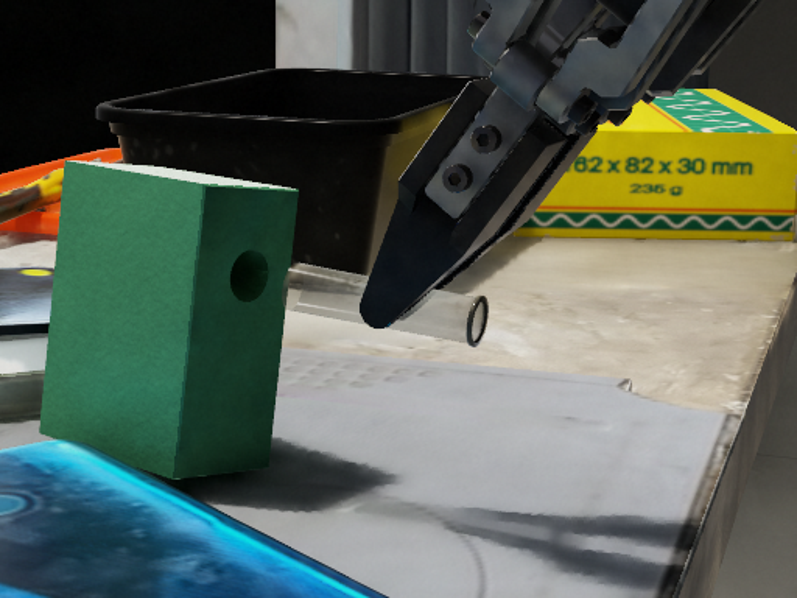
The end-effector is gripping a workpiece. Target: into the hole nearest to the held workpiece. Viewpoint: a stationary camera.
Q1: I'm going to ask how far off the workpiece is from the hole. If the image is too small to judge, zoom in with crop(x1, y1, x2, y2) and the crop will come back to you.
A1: crop(160, 140, 440, 420)
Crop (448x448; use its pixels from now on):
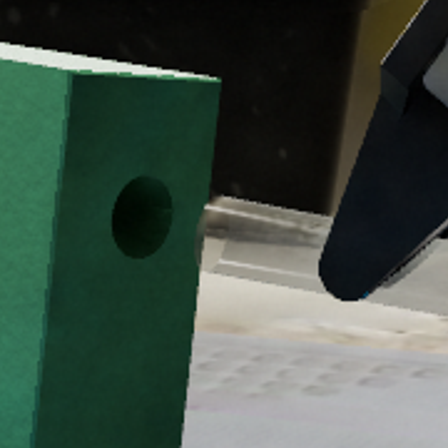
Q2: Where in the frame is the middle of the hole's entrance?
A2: [142, 217]
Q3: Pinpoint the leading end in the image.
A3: [211, 233]
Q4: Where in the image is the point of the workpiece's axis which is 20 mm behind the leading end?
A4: [343, 258]
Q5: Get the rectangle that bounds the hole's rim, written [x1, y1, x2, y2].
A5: [111, 175, 173, 258]
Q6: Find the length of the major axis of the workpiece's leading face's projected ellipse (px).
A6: 77
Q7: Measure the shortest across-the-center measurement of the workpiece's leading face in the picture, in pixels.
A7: 31
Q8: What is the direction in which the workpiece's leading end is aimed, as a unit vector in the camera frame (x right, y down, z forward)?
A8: [-0.92, -0.17, 0.35]
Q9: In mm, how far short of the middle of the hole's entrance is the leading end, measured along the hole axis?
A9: 13.4 mm
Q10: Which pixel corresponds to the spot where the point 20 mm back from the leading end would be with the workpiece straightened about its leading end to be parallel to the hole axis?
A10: [317, 256]
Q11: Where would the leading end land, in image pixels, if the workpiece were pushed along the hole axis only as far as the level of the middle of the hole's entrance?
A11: [144, 219]
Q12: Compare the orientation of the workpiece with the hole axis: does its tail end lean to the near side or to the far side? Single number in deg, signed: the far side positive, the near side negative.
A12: 20
